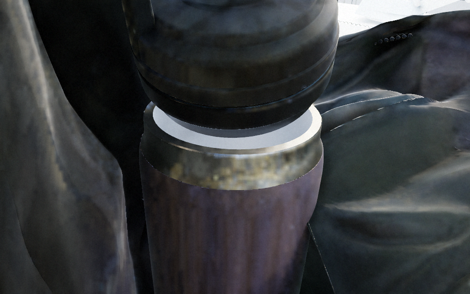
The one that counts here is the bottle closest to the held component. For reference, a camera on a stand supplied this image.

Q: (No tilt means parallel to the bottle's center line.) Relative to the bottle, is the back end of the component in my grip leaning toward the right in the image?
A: No
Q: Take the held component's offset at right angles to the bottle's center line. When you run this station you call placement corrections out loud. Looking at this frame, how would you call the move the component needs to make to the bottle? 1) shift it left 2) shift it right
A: 1
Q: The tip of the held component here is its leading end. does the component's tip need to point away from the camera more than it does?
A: no
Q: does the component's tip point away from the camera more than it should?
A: yes
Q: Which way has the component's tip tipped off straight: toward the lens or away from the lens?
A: Away from the lens, by 20°.
